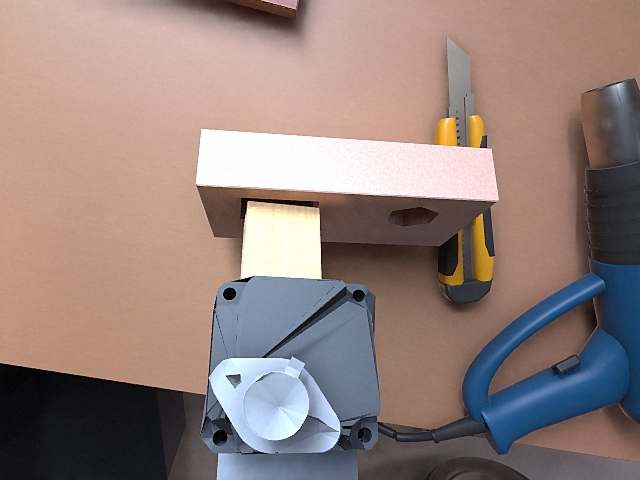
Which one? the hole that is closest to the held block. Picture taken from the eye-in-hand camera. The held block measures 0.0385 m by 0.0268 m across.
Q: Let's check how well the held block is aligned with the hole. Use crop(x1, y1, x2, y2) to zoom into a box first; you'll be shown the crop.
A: crop(190, 140, 370, 320)
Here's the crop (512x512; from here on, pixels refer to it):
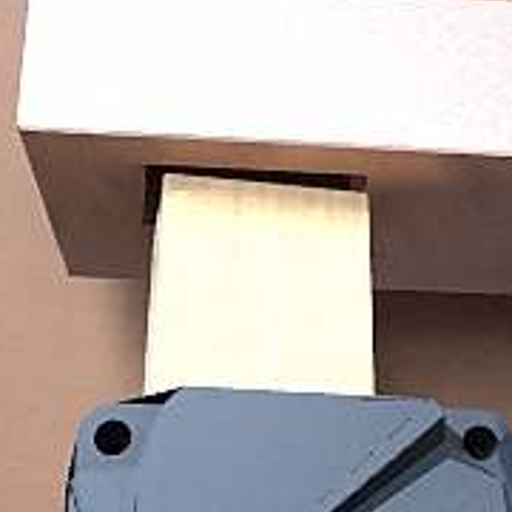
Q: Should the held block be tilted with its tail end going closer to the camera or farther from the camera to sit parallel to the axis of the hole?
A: Farther
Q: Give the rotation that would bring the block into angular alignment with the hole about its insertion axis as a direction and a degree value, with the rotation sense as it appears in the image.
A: anticlockwise 6 deg
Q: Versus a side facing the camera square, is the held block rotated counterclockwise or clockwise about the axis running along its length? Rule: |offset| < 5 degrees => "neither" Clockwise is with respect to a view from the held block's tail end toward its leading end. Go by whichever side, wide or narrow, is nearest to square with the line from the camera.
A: Clockwise
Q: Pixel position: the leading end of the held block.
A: [257, 217]
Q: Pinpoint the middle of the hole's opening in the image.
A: [249, 201]
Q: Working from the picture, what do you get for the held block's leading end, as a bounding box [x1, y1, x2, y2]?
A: [153, 171, 369, 258]
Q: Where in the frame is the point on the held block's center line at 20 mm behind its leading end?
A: [256, 309]
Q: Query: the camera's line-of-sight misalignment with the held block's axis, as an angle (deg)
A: 59
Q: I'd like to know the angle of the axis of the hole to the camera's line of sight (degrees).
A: 68
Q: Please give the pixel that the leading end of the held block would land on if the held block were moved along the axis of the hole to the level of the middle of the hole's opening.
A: [258, 201]
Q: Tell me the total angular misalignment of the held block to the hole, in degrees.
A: 9
